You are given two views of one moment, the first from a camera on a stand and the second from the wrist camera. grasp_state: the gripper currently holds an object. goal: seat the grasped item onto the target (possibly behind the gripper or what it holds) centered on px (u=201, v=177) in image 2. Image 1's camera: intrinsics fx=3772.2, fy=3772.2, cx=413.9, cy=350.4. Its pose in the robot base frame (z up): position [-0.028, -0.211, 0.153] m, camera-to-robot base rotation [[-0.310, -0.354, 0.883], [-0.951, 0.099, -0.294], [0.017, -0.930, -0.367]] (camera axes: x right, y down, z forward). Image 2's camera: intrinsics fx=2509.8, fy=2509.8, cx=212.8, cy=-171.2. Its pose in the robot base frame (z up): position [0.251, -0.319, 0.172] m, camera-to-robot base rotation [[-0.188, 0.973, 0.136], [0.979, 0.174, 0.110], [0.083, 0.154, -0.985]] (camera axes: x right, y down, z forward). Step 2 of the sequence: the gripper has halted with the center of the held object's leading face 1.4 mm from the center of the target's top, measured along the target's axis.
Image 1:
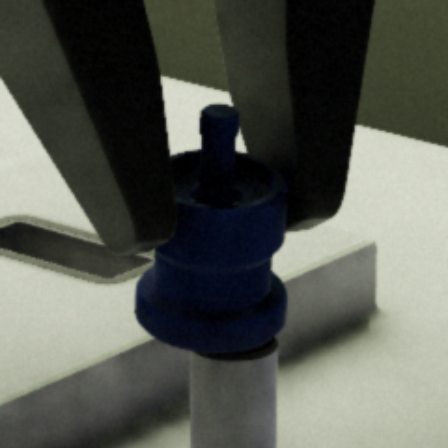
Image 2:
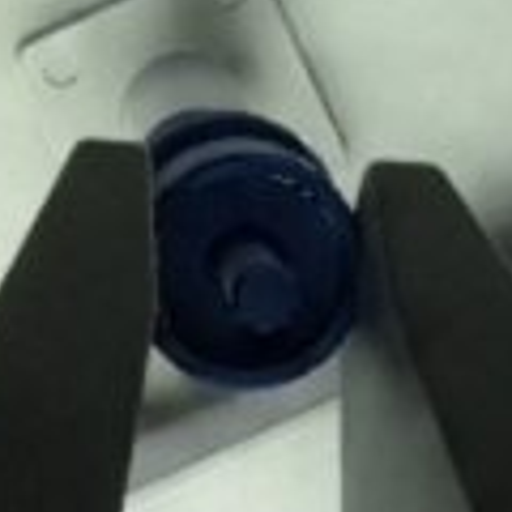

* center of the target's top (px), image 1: (233, 339)
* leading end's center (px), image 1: (210, 317)
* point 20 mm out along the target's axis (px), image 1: (233, 138)
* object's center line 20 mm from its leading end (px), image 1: (219, 128)
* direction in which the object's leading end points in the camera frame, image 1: [-0.07, 0.87, 0.49]
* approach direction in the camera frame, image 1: [-0.02, 0.93, 0.37]
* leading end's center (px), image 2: (221, 226)
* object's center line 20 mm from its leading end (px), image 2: (261, 291)
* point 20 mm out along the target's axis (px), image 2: (231, 286)
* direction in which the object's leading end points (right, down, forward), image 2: [-0.10, -0.01, 0.99]
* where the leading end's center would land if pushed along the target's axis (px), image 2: (219, 219)
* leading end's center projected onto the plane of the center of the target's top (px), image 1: (210, 332)
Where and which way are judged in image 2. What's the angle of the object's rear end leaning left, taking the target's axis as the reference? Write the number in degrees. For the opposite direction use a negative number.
-3
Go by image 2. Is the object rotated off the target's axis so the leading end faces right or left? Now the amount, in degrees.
left, 3 degrees
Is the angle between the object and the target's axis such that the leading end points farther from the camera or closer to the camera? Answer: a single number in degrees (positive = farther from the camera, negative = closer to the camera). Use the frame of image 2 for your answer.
8
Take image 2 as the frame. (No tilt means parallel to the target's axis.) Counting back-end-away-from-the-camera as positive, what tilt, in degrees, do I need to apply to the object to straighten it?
8 degrees
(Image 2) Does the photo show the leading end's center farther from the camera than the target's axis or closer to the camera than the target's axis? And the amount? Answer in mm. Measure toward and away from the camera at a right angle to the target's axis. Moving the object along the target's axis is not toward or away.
farther, 2.9 mm
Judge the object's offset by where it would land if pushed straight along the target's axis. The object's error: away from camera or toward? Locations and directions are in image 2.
Away from the camera.
